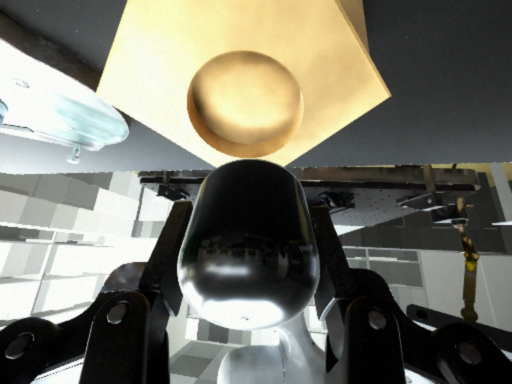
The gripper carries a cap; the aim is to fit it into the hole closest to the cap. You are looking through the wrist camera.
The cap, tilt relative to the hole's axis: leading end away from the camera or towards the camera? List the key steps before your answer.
If it were straight, the cap would be seen about 56° from end-on
It's seen about 43° from end-on
Its back end leans 56 - 43 = 13° towards the camera, so its leading end points away from the camera
Answer: away
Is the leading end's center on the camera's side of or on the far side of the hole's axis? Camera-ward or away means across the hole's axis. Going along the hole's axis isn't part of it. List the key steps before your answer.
Leading end at (251, 204), hole at (245, 116)
Gap along the axis ≈ 30.8 mm
Pushed straight in, it lands at (253, 161)
Its miss has a component of 44.3 px away from the camera
Scale that way ≈ 1.49 px/mm
Offset = 44.3 / 1.49 = 29.7 mm
Answer: far side
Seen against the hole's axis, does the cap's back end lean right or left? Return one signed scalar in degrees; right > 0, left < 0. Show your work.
Leading end at (251, 204)
50 mm back along its center line: (247, 311)
If it were straight, that would be at (247, 319)
The difference has a component of 1.9 px left
At about 2.96 px/mm, that's 1.9 / 2.96 = 0.6 mm
Its back end leans asin(0.6 / 50) = 1° that way, so its leading end points right
Answer: -1
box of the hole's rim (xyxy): [186, 50, 303, 158]
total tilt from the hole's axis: 13 degrees
